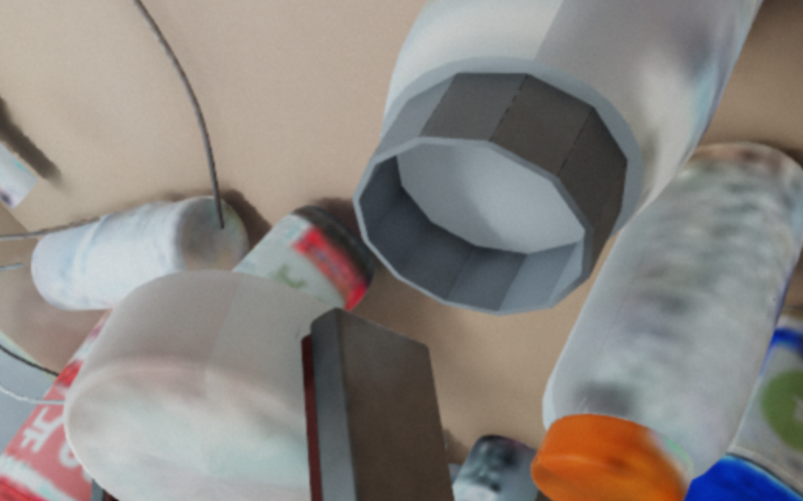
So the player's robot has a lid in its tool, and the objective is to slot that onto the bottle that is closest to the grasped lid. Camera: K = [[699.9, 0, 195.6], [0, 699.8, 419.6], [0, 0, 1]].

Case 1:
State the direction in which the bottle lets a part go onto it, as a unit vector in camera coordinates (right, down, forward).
[0.52, -0.81, 0.29]
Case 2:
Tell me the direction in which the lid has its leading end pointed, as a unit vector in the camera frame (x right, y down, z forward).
[0.30, -0.77, 0.56]
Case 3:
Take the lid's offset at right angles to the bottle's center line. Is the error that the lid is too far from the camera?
Yes
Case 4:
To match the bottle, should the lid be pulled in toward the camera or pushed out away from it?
Pulled in
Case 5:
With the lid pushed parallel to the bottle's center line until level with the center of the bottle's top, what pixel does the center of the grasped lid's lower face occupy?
[364, 190]
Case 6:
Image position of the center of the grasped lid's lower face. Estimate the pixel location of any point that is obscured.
[243, 382]
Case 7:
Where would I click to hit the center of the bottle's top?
[463, 236]
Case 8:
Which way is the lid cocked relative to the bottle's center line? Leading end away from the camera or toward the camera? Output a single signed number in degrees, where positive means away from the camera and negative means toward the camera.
17
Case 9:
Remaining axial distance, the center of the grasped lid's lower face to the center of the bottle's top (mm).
47 mm
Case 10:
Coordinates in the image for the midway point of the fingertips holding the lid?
[231, 413]
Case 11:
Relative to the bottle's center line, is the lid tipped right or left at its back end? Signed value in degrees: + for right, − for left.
11
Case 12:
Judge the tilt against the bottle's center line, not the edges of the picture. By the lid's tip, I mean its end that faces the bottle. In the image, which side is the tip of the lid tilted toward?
Left
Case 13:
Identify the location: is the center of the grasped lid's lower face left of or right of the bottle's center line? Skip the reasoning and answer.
Left
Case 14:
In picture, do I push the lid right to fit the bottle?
Yes
